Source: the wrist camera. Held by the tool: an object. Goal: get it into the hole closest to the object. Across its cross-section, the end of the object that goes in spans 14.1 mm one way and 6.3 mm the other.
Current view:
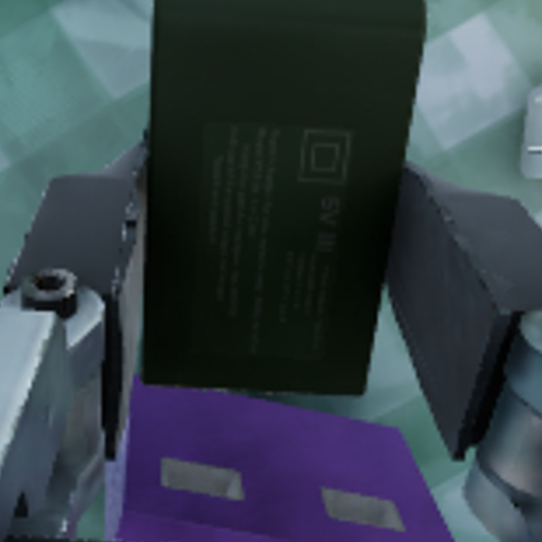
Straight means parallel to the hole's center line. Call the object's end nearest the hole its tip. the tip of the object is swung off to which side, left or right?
right
